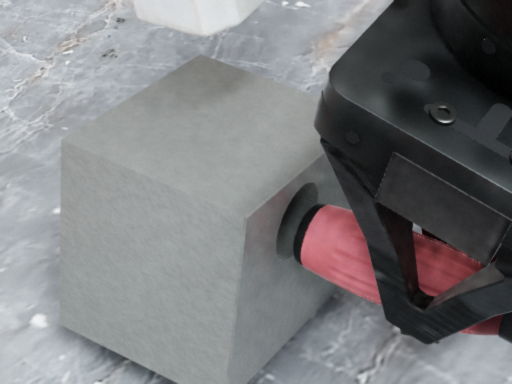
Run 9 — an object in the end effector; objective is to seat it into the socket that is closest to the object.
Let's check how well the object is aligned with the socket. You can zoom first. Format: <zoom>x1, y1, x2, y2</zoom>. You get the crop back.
<zoom>220, 110, 450, 340</zoom>
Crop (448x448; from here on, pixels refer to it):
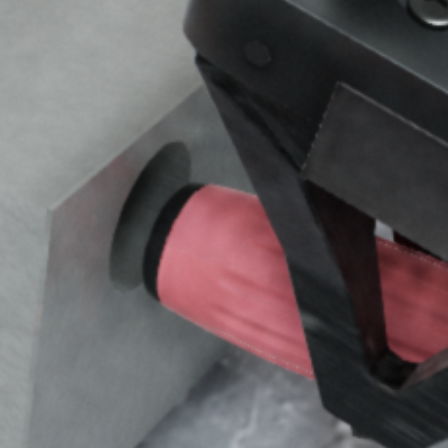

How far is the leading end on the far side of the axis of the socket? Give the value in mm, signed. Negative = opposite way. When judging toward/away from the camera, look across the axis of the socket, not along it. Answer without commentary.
+1.1

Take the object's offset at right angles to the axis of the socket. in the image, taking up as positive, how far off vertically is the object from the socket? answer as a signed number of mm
-1.8 mm

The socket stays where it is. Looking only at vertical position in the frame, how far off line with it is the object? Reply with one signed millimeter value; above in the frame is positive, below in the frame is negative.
-1.8 mm

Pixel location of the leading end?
[162, 235]

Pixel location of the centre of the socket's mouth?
[150, 217]

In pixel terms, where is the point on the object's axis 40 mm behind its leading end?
[408, 333]

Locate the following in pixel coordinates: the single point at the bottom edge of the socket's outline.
[119, 292]

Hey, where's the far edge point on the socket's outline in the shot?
[176, 228]

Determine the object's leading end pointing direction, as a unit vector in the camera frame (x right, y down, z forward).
[-0.86, -0.34, 0.39]

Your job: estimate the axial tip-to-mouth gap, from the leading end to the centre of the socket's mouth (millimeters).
2.5 mm

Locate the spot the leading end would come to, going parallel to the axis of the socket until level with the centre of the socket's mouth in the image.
[148, 229]

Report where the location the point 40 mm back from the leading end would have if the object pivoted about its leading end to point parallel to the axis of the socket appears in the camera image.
[407, 337]
